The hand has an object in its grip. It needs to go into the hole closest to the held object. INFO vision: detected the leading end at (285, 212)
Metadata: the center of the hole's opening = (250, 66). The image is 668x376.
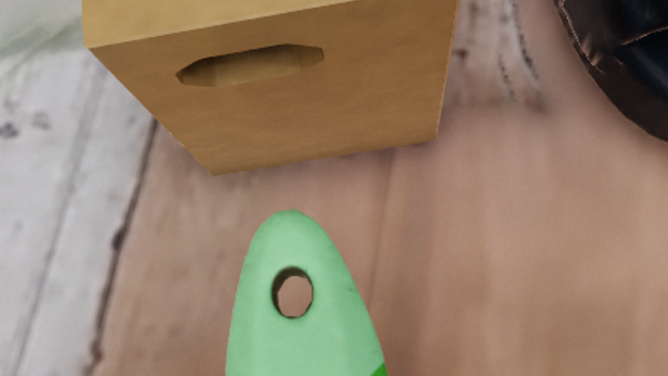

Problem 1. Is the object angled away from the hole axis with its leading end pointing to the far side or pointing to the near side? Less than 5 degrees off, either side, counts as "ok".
Far side

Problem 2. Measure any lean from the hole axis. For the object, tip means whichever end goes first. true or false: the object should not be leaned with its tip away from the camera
true

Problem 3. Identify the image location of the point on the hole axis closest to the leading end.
(269, 218)

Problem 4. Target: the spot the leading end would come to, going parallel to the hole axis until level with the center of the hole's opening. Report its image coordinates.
(264, 58)

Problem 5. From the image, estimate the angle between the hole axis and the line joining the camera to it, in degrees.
68

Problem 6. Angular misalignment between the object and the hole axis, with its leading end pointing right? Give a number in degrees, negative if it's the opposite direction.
+1

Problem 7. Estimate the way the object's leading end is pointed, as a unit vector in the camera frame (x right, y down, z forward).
[-0.11, -0.87, 0.49]

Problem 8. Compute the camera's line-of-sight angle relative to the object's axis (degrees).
70

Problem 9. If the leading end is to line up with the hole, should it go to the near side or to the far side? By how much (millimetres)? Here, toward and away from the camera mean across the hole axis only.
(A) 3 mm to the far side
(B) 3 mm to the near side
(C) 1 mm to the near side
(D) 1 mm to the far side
A

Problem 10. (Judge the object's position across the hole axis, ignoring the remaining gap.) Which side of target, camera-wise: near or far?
Near.

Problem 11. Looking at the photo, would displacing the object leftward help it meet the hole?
Yes

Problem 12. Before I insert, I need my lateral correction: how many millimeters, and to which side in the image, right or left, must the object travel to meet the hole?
3 mm, left

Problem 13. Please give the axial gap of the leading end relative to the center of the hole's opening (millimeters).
31

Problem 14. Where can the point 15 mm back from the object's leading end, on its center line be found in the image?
(295, 294)

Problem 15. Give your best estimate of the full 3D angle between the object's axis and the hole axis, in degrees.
9

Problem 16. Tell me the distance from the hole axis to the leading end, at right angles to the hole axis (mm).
5
